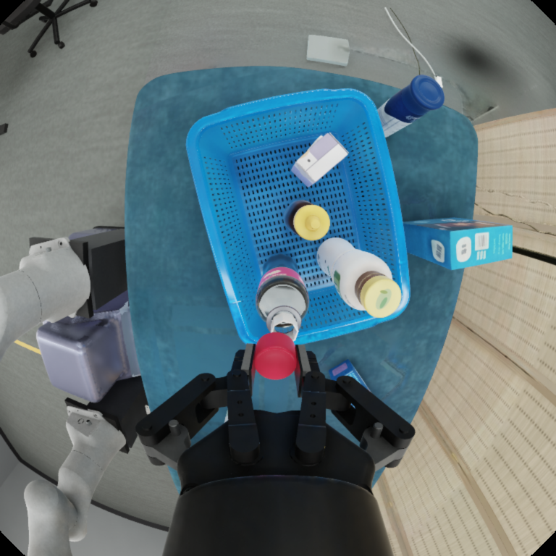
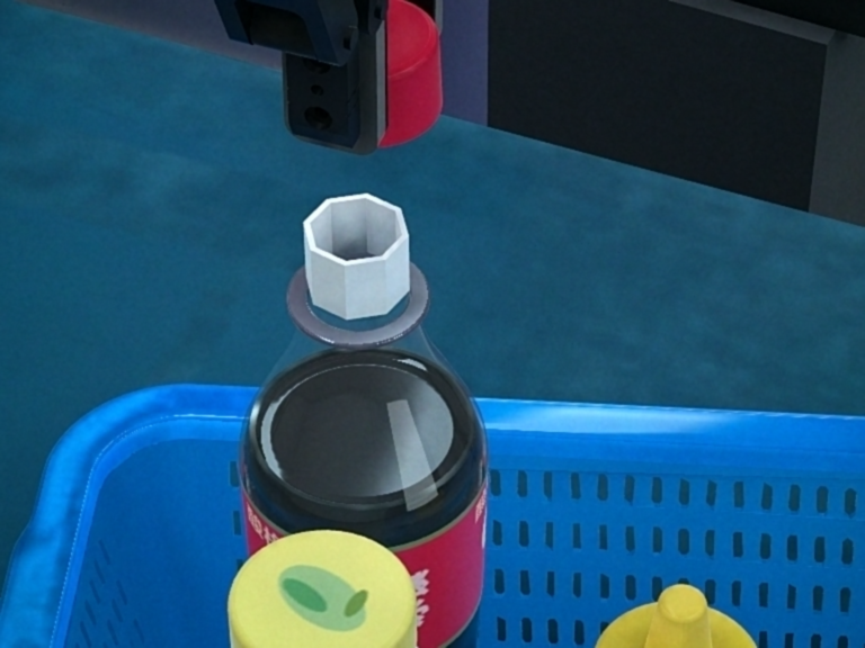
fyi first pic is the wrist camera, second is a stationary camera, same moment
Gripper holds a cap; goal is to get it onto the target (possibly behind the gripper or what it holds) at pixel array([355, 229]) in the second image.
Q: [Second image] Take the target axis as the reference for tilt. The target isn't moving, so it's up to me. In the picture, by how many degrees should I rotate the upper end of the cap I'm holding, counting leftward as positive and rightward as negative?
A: -2°
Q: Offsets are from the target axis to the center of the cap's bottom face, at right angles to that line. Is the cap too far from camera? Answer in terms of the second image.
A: Yes
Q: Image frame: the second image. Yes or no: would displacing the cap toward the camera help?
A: Yes
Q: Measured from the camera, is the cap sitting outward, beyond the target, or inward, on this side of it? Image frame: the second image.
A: Outward
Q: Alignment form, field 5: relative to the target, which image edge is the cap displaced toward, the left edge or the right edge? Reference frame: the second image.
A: Right edge
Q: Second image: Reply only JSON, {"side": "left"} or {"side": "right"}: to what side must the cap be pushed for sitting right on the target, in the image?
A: {"side": "left"}
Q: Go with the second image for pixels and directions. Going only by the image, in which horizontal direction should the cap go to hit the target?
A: Leftward
